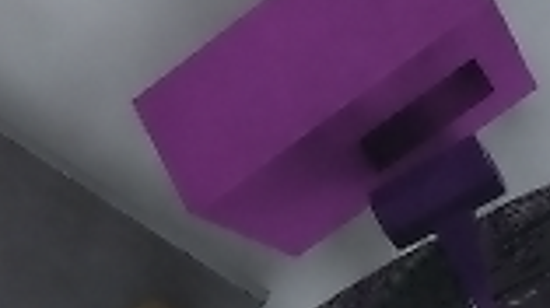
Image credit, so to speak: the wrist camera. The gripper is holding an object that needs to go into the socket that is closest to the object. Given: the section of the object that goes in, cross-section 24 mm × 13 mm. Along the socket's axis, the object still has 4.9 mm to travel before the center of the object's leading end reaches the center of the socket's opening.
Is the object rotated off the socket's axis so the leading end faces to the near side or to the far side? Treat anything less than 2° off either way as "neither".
near side
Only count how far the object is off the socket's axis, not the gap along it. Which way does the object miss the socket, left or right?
left
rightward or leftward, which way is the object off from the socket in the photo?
leftward
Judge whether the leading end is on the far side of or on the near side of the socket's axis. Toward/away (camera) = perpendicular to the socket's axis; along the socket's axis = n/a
far side
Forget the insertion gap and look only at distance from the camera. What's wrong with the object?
Too far from the camera.
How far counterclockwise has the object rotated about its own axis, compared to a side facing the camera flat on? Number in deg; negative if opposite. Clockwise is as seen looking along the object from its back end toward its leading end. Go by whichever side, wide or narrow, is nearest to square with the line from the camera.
8
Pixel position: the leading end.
(422, 163)
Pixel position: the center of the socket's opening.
(423, 119)
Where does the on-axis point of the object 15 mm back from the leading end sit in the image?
(459, 230)
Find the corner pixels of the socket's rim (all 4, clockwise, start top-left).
(345, 149), (474, 56), (495, 91), (377, 174)
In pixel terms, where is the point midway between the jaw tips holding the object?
(477, 258)
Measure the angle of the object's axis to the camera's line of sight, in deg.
85
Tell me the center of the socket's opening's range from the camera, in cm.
17.1 cm
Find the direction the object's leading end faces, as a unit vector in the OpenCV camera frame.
[-0.48, -0.87, 0.06]
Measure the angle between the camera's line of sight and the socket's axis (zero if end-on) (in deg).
65
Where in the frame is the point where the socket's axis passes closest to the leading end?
(436, 139)
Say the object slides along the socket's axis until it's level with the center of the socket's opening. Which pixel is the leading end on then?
(409, 144)
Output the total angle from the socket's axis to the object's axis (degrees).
18
